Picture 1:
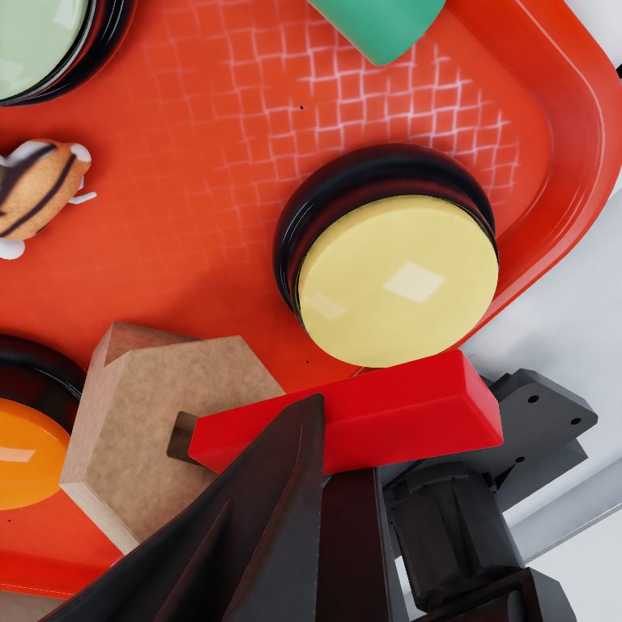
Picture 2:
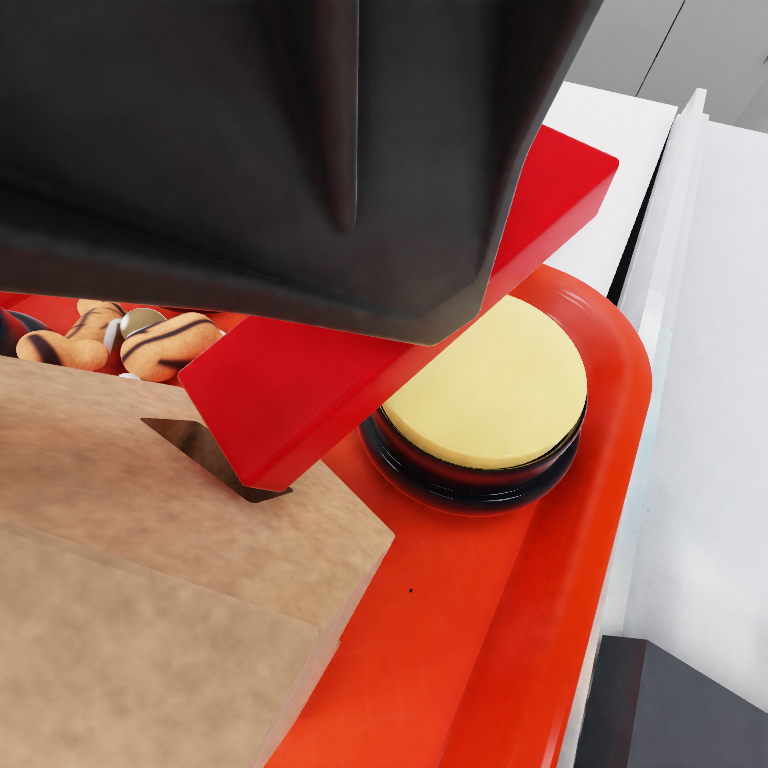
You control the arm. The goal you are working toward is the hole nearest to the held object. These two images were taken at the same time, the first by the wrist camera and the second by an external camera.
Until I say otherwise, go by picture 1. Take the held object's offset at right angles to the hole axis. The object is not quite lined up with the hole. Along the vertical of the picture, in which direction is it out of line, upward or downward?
Downward
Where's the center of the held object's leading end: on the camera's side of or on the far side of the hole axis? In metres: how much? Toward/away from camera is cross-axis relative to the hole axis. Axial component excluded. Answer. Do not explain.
camera's side, 0.0001 m
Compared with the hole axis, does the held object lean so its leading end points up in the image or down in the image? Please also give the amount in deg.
down, 2°
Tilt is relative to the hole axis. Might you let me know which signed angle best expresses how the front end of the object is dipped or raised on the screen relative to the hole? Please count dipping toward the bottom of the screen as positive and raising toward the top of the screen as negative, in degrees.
+2°
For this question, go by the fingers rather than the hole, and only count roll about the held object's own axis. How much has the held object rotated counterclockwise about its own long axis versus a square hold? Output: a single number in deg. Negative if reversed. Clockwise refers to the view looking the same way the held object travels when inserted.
10
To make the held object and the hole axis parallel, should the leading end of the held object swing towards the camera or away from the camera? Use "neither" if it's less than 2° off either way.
away
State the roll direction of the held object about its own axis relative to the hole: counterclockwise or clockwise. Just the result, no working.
clockwise
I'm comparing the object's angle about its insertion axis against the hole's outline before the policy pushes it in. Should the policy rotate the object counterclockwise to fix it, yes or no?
Yes.
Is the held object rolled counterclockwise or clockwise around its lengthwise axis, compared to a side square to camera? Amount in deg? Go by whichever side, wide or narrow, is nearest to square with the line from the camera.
clockwise, 32°
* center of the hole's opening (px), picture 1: (211,445)
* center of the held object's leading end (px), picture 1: (220,454)
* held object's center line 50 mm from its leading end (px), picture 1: (347,426)
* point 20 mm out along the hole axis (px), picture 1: (240,439)
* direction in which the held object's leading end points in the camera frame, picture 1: [-0.83, 0.29, 0.48]
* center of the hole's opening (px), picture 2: (219,455)
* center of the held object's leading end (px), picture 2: (227,435)
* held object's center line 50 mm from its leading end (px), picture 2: (417,274)
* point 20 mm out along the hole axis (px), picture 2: (268,370)
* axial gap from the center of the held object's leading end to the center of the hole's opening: 0.0055 m
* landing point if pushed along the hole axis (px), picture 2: (213,460)
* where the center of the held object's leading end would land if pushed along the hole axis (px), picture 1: (212,455)
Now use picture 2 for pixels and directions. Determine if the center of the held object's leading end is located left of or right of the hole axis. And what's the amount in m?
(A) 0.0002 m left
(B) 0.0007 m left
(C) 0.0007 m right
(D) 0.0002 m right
B
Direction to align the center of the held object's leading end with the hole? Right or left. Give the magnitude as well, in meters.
right, 0.0007 m
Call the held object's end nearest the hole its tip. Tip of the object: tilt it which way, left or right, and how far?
20° to the right
